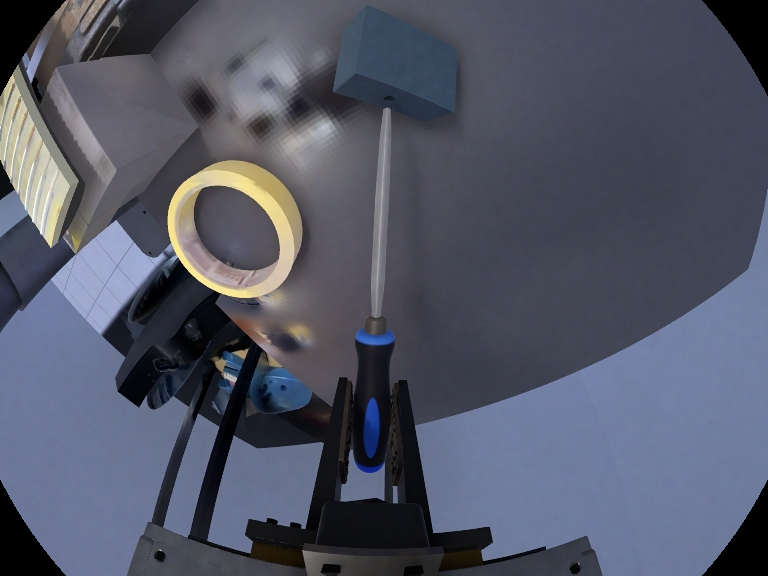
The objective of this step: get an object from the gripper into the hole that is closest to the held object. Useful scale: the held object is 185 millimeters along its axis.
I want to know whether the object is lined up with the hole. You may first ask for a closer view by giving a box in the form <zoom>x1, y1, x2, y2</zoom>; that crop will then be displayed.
<zoom>340, 70, 460, 190</zoom>
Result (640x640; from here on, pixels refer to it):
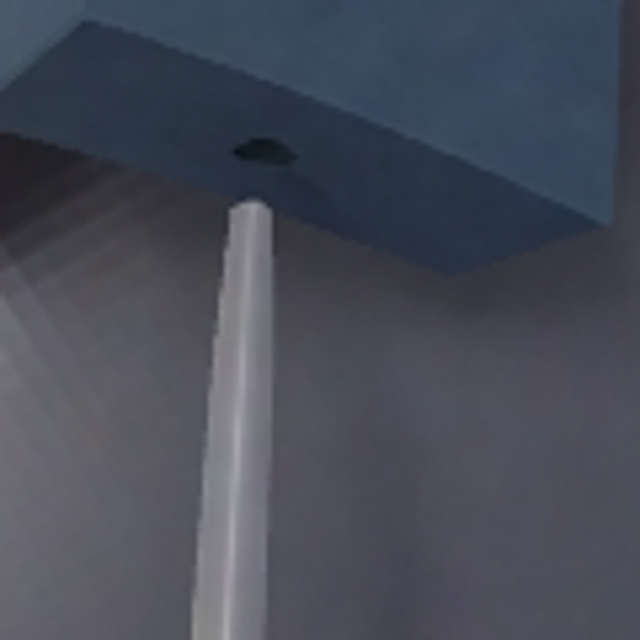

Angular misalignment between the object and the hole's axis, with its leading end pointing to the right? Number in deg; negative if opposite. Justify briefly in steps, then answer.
Leading end at (250, 208)
30 mm back along its center line: (231, 546)
If it were straight, that would be at (216, 544)
The difference has a component of 15.1 px to the right
At about 12.55 px/mm, that's 15.1 / 12.55 = 1.2 mm
Its back end leans asin(1.2 / 30) = 2° that way, so its leading end points to the left
Answer: -2

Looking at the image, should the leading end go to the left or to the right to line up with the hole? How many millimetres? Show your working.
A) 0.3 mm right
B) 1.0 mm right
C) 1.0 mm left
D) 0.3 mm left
Leading end at (250, 208), hole at (267, 153)
Gap along the axis ≈ 6.6 mm
Pushed straight in, it lands at (257, 141)
Its miss has a component of 11.5 px to the left
Scale that way ≈ 11.91 px/mm
Offset = 11.5 / 11.91 = 1.0 mm
Answer: B

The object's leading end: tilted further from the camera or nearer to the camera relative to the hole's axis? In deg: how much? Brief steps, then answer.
Leading end at (250, 208)
30 mm back along its center line: (231, 546)
If it were straight, that would be at (216, 544)
The difference has a component of 0.4 px further from the camera
At about 2.52 px/mm, that's 0.4 / 2.52 = 0.2 mm
Its back end leans asin(0.2 / 30) = 0° that way
Answer: 0 degrees
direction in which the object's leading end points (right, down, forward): [0.05, -0.98, -0.19]
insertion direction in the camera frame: [0.09, -0.98, -0.18]
